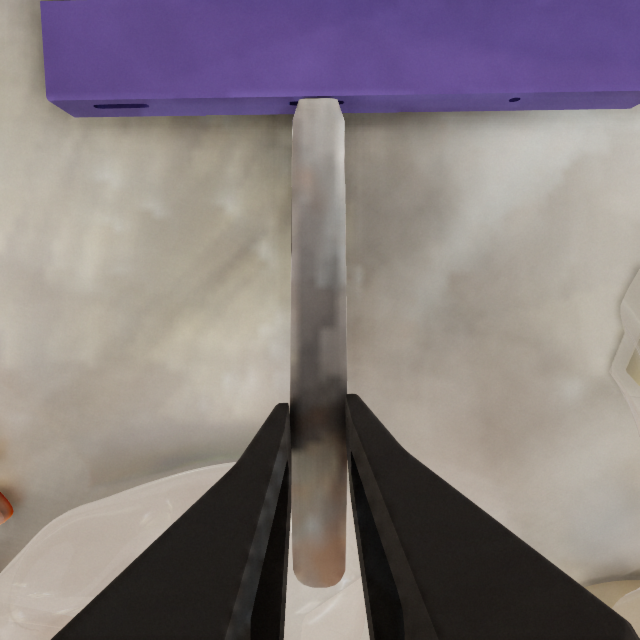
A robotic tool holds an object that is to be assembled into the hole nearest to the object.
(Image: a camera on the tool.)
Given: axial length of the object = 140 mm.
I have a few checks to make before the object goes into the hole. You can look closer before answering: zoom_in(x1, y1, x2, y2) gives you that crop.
zoom_in(220, 20, 470, 270)
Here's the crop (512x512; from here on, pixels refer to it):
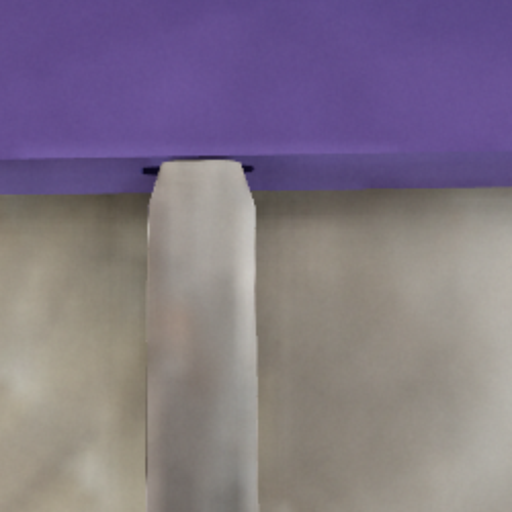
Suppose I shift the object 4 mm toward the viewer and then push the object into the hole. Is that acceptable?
Not yet. That move goes the wrong way. Swing the object's back end 15 deg toward the viewer, pivoting on its leading end. Shift the object 4 mm away from the viewer. Then slide it straight in.
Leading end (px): (201, 160)
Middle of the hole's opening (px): (196, 170)
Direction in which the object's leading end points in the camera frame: [0.00, -0.94, -0.35]
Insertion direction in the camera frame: [-0.01, -1.00, -0.09]
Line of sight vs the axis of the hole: 68 deg
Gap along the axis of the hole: 1 mm
